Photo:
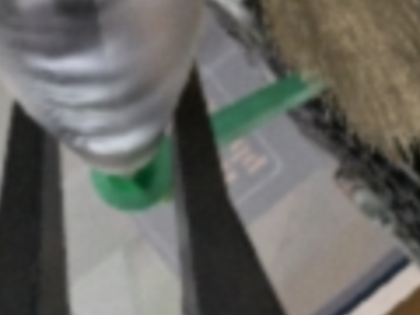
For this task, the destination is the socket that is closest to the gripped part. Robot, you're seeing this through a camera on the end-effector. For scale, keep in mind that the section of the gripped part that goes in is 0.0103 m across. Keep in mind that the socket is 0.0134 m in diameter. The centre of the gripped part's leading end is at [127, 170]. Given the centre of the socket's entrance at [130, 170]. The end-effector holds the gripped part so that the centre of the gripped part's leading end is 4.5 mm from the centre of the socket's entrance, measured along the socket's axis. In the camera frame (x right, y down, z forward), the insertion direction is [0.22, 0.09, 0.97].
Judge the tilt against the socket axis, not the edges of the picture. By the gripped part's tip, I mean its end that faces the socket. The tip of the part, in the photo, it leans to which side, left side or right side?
left
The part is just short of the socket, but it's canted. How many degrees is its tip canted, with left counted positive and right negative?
+10.6°
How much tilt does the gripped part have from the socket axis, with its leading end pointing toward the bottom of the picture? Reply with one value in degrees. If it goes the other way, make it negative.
9.0
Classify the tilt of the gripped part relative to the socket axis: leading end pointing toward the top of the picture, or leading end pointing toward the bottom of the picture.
Down
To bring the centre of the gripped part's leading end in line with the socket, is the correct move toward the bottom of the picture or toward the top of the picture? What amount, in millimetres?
0 mm
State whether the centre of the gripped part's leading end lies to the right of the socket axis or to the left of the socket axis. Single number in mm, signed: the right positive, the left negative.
0
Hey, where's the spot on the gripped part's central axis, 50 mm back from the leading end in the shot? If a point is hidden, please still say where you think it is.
[117, 129]
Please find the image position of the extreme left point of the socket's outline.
[106, 170]
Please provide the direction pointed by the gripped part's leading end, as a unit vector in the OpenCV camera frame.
[0.03, 0.25, 0.97]
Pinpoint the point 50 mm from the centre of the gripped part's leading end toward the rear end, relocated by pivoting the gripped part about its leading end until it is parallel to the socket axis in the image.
[68, 170]
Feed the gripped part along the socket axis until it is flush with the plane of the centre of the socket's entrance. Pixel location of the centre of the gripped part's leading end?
[131, 170]
